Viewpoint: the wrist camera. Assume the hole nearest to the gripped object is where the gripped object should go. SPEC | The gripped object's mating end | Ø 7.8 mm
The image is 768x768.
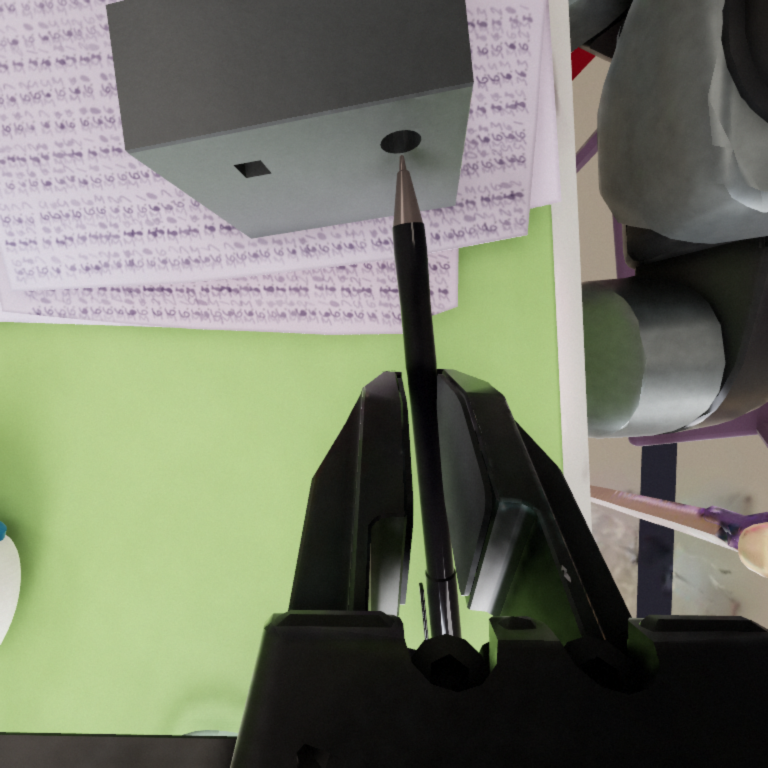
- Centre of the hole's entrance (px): [400, 142]
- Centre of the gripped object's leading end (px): [401, 154]
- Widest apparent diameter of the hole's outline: 42 px
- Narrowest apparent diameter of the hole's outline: 22 px
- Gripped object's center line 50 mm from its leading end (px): [421, 365]
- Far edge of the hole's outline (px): [402, 153]
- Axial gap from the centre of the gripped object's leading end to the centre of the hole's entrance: 1.6 mm
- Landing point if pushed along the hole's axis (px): [400, 147]
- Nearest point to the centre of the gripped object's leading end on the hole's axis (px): [401, 149]
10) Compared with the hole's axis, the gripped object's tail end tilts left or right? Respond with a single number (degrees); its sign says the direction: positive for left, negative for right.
1
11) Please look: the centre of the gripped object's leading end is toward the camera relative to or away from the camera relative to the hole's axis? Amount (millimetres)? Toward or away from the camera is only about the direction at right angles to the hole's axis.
Away, 2.3 mm
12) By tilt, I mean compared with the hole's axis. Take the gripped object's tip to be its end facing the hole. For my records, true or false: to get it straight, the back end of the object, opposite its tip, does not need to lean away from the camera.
True
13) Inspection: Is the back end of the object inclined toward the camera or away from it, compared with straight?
The back end is inclined 8° away from the camera.
